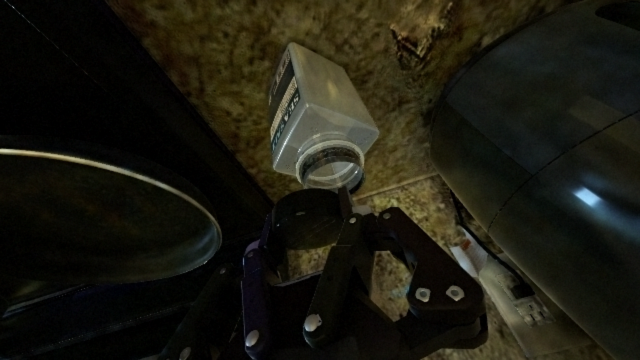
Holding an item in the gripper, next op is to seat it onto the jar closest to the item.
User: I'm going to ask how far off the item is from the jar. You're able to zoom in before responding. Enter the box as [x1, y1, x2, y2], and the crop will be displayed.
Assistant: [250, 120, 430, 300]
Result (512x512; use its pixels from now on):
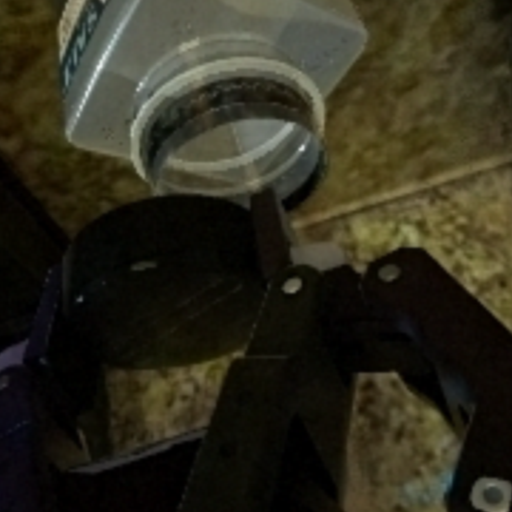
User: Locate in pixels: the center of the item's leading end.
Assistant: (168, 257)
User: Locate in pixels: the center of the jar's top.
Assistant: (241, 181)
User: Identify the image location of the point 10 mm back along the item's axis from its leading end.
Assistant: (173, 290)
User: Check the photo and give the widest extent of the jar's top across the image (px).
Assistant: 185 px
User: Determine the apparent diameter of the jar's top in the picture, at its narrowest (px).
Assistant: 114 px
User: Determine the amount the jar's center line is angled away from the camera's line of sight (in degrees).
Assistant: 51.9°
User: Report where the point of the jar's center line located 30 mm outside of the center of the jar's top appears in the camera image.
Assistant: (269, 277)
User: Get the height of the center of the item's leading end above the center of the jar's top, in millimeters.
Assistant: 11.7 mm
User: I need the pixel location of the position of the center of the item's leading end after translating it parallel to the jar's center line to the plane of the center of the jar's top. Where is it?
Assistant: (161, 222)
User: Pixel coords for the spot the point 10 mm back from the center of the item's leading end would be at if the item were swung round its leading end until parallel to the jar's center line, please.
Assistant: (174, 290)
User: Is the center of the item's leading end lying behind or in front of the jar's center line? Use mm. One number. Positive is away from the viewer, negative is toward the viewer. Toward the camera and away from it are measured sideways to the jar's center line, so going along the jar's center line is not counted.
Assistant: 10.0
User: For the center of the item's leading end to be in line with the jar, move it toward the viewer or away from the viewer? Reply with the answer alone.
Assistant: Toward
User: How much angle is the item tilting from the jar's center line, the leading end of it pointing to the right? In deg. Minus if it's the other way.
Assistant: 1.6
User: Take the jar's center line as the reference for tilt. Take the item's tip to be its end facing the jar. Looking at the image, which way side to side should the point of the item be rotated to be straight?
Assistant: Left
